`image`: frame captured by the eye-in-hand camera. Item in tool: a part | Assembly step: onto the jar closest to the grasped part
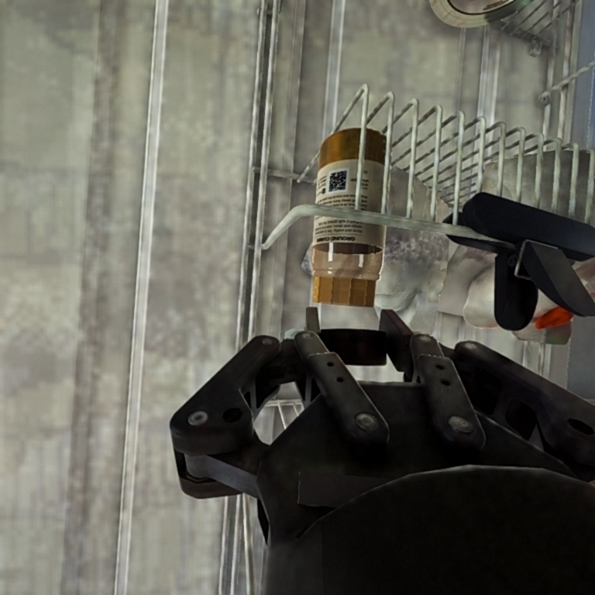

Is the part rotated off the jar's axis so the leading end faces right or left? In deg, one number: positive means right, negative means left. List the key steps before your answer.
Leading end at (349, 332)
10 mm back along its center line: (349, 348)
If it were straight, that would be at (347, 347)
The difference has a component of 1.3 px right
At about 1.63 px/mm, that's 1.3 / 1.63 = 0.8 mm
Its back end leans asin(0.8 / 10) = 5° that way, so its leading end points left
Final answer: -5

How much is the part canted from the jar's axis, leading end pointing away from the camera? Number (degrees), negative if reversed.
13

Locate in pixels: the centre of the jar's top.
(342, 304)

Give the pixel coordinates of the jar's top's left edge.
(312, 301)

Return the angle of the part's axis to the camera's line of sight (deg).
85

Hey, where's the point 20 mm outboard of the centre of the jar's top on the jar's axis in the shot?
(340, 335)

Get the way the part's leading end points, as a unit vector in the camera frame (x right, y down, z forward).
[0.04, -0.98, 0.21]

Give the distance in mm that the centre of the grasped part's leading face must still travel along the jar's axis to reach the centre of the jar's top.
17.3 mm

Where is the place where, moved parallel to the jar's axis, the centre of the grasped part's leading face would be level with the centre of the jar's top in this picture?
(351, 304)
